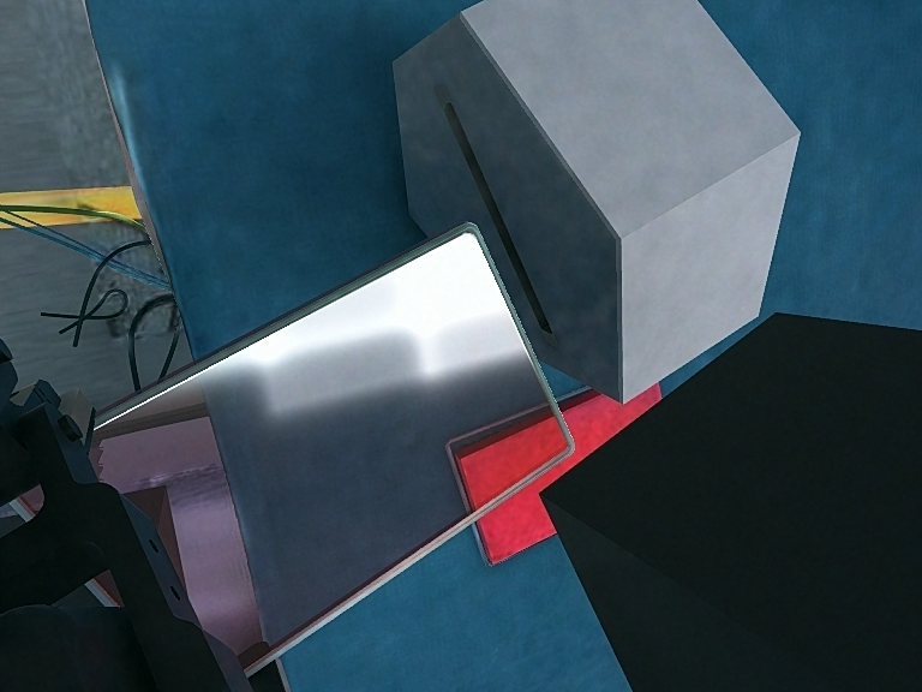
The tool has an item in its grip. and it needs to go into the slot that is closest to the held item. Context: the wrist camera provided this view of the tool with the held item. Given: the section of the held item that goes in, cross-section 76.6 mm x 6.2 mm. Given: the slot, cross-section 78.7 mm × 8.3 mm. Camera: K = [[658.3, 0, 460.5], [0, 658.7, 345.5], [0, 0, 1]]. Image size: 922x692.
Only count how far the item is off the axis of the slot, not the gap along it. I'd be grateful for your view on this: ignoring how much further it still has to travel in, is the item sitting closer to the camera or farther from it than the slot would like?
closer
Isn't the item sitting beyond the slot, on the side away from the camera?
No
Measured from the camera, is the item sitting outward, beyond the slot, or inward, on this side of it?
Inward
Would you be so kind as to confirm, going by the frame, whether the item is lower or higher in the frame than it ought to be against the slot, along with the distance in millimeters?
Lower, 32.7 mm
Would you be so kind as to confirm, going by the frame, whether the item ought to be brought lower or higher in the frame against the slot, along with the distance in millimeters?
Higher, 32.7 mm
